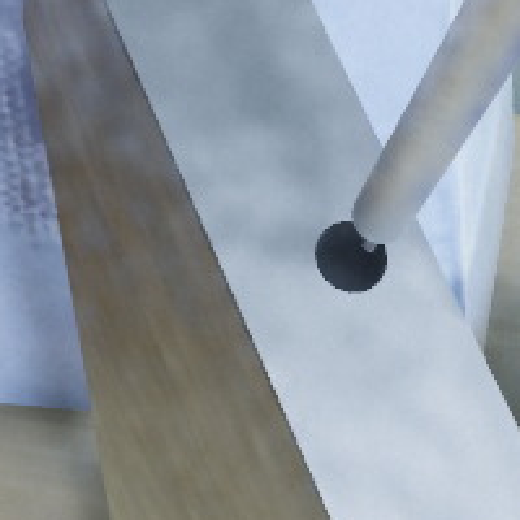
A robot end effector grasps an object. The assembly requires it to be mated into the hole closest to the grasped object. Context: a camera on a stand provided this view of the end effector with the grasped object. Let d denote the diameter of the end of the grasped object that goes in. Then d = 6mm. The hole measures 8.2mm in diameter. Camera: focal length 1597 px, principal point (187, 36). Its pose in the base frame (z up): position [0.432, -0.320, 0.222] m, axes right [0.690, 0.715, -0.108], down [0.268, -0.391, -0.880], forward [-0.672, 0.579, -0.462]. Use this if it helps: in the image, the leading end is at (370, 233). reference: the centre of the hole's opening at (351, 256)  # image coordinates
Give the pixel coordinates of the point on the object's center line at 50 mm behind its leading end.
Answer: (492, 29)
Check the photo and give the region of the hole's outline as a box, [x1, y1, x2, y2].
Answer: [315, 221, 387, 292]
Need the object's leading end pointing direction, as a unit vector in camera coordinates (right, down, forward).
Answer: [-0.08, 0.42, 0.90]
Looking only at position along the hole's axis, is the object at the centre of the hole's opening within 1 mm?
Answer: No
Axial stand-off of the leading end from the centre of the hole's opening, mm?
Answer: 8.3 mm
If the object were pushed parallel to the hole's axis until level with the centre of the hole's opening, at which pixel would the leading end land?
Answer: (351, 255)
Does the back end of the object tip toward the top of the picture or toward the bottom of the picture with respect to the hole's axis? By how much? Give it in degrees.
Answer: Up, 1°
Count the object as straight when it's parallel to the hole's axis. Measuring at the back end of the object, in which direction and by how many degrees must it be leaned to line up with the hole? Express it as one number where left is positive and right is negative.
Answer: -3°
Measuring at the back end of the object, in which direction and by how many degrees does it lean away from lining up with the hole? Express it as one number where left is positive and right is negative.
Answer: +3°
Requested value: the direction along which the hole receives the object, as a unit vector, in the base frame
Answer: [-0.60, 0.26, -0.76]
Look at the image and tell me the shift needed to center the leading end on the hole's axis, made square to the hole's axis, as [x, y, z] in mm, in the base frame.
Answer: [0.1, -0.1, -0.1]
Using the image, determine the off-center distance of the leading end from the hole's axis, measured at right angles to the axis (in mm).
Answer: 0.1 mm
